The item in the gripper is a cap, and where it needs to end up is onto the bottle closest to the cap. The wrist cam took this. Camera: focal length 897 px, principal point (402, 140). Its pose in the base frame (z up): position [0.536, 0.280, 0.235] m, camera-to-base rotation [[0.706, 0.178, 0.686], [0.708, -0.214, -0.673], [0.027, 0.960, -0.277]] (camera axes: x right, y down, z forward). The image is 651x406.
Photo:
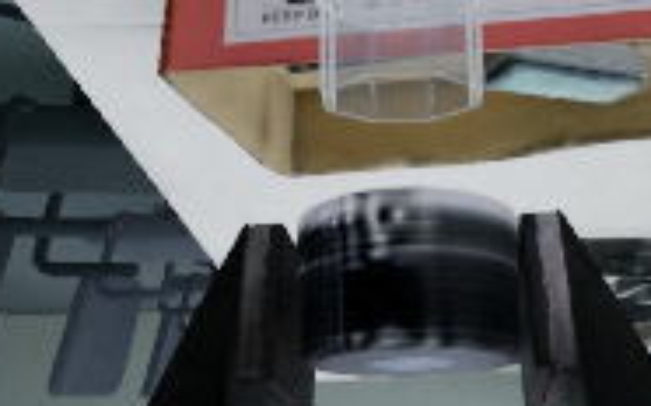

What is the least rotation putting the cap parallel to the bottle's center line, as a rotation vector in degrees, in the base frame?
[4, 4, 0]
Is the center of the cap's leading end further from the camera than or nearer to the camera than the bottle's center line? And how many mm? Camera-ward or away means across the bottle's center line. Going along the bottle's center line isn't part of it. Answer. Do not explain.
Nearer, 4 mm
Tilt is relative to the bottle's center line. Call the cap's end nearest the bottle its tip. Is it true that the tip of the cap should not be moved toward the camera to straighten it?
No
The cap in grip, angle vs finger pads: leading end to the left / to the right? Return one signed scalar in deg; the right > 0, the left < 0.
1
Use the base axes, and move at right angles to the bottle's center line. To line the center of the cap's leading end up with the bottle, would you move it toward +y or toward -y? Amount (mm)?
-y, 3 mm
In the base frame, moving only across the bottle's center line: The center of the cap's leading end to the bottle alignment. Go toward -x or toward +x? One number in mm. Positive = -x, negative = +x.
-3
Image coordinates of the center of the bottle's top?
(402, 100)
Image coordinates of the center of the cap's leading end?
(407, 221)
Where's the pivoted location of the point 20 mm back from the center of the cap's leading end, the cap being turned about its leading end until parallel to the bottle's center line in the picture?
(411, 363)
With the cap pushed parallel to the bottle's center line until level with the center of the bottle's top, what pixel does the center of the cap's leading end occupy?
(403, 92)
